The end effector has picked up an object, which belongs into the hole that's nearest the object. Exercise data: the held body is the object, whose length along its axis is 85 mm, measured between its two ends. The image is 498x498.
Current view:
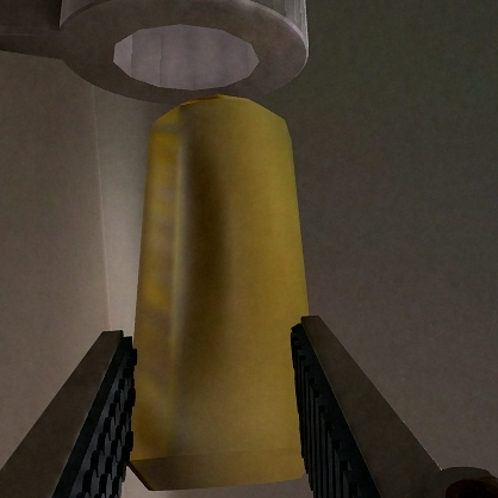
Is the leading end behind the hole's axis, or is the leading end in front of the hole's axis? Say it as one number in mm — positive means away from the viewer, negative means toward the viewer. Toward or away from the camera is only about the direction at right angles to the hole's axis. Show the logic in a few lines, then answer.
Leading end at (220, 126), hole at (187, 61)
Gap along the axis ≈ 17.5 mm
Pushed straight in, it lands at (219, 70)
Its miss has a component of 8.4 px away from the viewer
Scale that way ≈ 1.52 px/mm
Offset = 8.4 / 1.52 = 5.5 mm
=> 5.5
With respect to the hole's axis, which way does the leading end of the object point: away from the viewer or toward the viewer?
away
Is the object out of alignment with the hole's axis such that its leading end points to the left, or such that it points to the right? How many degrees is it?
0°
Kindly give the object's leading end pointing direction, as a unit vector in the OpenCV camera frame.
[-0.07, -0.84, 0.53]
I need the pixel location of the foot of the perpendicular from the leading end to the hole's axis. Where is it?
(186, 119)
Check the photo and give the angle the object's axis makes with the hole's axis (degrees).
15°
